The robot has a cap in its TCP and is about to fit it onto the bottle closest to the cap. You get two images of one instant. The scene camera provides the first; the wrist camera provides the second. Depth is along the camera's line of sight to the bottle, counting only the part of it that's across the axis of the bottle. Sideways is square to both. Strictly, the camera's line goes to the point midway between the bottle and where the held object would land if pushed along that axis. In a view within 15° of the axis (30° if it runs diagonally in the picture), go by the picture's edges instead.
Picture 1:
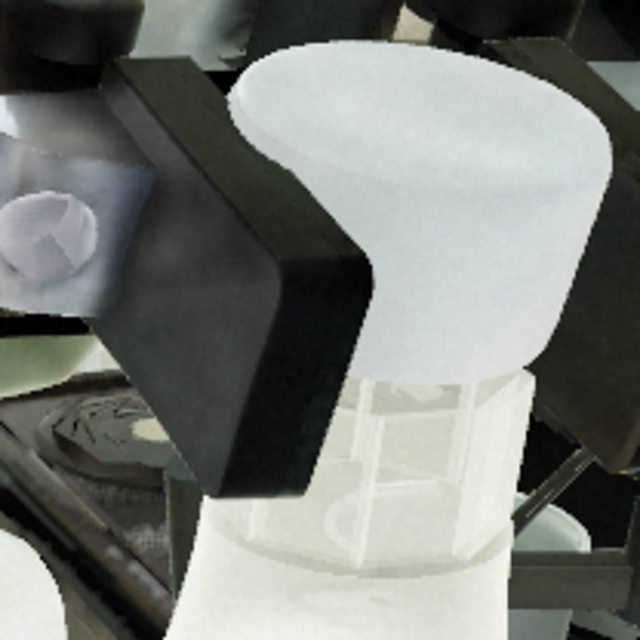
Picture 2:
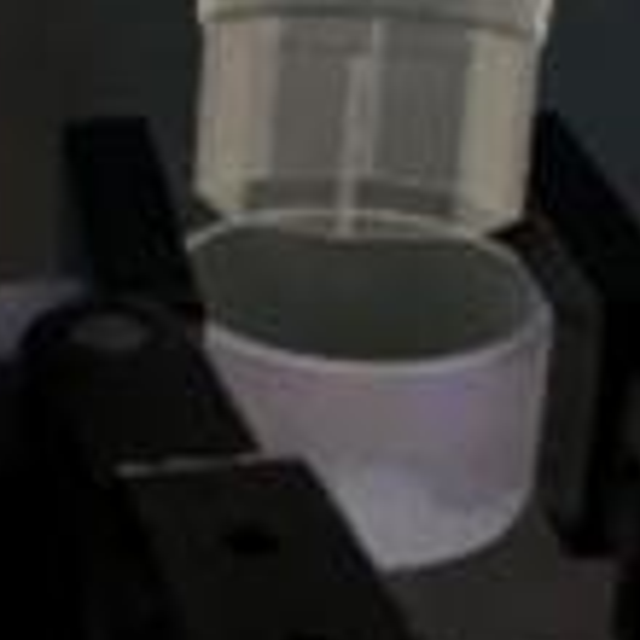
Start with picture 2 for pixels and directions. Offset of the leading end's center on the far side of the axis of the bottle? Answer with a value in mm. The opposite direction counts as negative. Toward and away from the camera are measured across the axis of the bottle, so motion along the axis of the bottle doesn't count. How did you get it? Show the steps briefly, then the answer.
Picture 2: leading end at [352, 283], bottle at [355, 204]
Picture 1: leading end at [365, 295], bottle at [377, 367]
Let g be the gap along the axis, d the offset away from picture 2's camera, and s the offset to the right in picture 2
s ≈ 0.3 mm
In picture 2 it looks 6.0 mm out along the axis: 0.98 g - 0.2 d = 6.0
In picture 1 it looks -1.8 mm across the axis (right is positive): 0.7 d + 0.71 s = -1.8
Solving: g = 5.5 mm, d = -2.9 mm
=> -2.9

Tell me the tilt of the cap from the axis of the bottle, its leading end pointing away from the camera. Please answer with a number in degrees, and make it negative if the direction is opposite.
-11

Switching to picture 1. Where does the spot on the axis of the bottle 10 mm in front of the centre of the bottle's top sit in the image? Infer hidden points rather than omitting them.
[394, 254]

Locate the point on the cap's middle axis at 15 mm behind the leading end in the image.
[415, 131]

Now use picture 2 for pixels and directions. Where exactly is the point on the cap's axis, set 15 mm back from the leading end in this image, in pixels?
[339, 452]

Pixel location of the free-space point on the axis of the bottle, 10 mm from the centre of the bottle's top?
[344, 328]

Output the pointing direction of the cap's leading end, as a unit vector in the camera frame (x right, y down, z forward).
[0.00, -0.92, -0.40]

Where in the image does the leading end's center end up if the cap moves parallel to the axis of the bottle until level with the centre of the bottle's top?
[358, 212]

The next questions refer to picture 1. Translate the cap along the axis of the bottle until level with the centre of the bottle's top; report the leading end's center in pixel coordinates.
[357, 357]

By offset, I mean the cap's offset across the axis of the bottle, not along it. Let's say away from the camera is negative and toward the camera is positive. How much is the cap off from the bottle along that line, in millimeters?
-2.2 mm

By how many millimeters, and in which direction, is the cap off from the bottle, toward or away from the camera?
2.2 mm away from the camera
